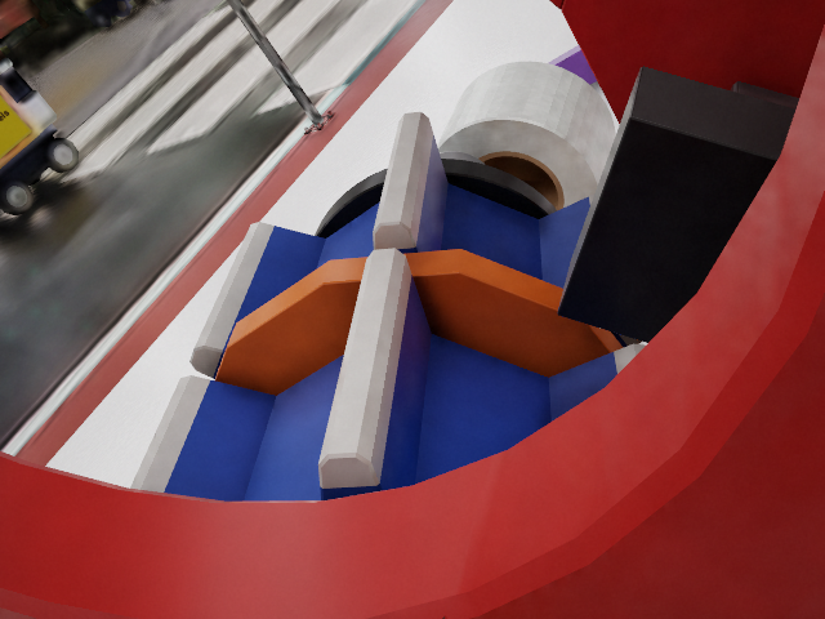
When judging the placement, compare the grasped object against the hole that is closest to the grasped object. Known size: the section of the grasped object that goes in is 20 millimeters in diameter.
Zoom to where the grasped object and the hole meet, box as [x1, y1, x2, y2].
[260, 0, 650, 390]
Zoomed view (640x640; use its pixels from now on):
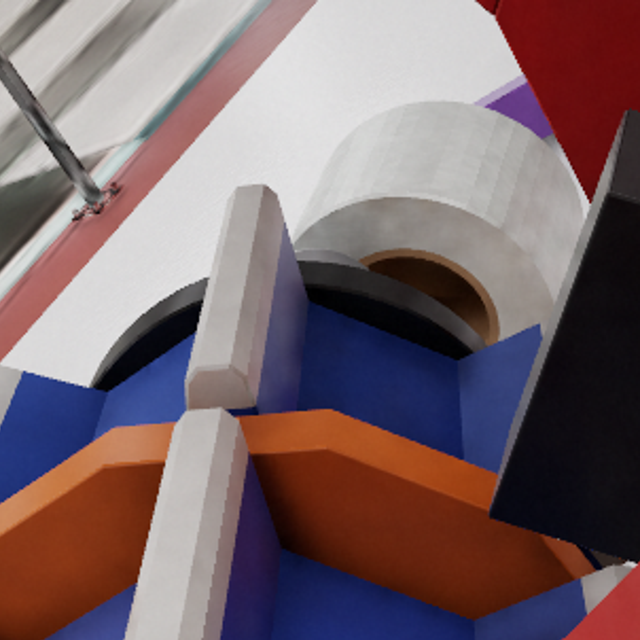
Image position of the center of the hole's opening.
[412, 323]
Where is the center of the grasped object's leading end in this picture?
[317, 307]
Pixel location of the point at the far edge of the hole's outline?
[389, 379]
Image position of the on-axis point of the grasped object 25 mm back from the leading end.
[308, 401]
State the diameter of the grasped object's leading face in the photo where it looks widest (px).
138
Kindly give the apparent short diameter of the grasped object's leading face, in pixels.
124
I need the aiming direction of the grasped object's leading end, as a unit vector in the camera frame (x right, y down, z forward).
[0.08, -0.55, 0.83]
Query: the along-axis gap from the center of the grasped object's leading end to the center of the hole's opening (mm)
4
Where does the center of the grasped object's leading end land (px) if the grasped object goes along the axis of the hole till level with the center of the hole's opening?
[324, 291]
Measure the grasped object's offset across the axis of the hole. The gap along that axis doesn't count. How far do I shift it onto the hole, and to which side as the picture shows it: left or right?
12 mm to the right
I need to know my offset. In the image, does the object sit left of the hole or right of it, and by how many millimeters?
Left of it, 12 mm
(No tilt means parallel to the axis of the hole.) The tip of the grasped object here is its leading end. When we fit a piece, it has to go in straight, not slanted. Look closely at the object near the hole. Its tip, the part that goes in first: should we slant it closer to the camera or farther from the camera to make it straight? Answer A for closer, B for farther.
A
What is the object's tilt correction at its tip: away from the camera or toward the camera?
The tip needs 12° toward the camera.
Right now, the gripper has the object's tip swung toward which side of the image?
Left
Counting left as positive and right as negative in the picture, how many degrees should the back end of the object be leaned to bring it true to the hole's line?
8°
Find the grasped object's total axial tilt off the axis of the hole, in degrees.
15
